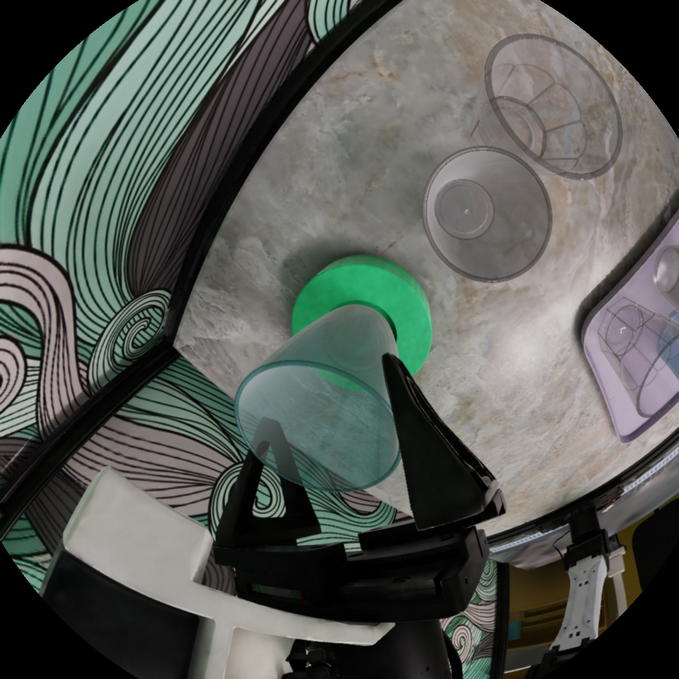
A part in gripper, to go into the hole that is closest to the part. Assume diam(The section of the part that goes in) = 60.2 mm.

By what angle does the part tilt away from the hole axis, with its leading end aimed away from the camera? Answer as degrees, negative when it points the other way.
+6
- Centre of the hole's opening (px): (358, 335)
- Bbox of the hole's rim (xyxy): [322, 300, 396, 367]
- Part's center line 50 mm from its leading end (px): (344, 369)
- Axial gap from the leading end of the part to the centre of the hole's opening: 3.3 mm
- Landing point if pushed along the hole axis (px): (358, 335)
